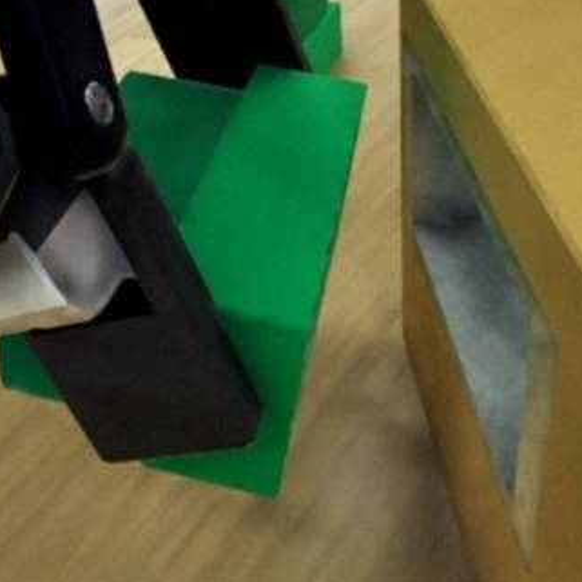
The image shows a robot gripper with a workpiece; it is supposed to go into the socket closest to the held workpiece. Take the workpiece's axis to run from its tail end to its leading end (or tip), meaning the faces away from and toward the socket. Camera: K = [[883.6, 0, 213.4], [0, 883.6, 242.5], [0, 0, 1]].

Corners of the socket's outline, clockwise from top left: x=412, y=69, x=532, y=322, x=512, y=507, x=412, y=225
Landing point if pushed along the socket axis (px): x=457, y=252
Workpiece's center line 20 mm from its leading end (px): x=198, y=240
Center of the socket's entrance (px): x=456, y=261

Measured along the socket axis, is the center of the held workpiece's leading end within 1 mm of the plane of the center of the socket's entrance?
No
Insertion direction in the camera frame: [0.99, -0.12, -0.06]

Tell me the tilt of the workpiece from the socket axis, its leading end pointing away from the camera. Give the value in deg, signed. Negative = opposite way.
-4

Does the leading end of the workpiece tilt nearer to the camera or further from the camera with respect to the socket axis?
Nearer
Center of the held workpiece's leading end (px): x=327, y=267

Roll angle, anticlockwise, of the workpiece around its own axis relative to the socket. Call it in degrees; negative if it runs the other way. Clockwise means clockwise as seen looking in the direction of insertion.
0
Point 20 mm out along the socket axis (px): x=322, y=276
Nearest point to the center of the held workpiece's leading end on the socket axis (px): x=328, y=276
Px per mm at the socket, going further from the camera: 1.4
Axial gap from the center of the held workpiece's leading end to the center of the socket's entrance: 19.1 mm

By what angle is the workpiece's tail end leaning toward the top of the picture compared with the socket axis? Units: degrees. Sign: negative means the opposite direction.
19
